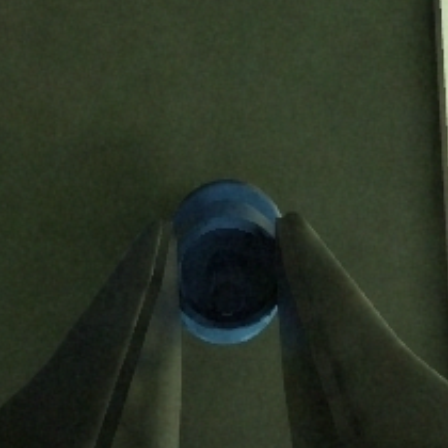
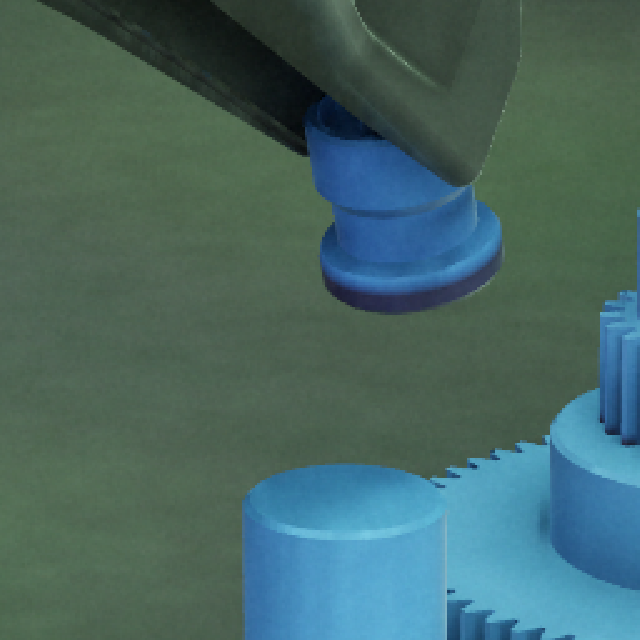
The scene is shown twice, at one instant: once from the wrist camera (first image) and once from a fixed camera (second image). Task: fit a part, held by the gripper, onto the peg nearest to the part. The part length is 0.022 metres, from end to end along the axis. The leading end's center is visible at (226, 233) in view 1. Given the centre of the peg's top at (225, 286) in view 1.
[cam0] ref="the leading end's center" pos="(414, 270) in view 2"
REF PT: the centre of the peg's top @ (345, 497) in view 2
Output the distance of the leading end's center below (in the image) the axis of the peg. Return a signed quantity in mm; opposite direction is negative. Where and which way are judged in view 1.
-9
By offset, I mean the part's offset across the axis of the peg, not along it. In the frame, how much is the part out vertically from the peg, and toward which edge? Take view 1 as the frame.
9 mm, toward the top edge
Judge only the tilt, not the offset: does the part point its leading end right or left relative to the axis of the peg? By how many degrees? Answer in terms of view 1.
0°
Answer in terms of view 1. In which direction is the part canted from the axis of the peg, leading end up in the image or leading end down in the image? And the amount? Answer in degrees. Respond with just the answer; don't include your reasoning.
up, 13°
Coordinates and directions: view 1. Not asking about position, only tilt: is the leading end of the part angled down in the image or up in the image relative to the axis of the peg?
up
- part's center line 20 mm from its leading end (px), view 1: (227, 292)
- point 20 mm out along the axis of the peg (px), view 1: (227, 309)
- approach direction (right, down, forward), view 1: [-0.04, 0.11, 0.99]
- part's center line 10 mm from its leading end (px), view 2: (396, 159)
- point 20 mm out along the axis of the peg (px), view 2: (344, 254)
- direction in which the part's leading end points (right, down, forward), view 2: [0.18, 0.87, 0.46]
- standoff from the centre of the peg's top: 16 mm
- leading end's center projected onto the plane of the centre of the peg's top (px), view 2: (414, 466)
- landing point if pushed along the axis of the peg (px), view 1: (225, 224)
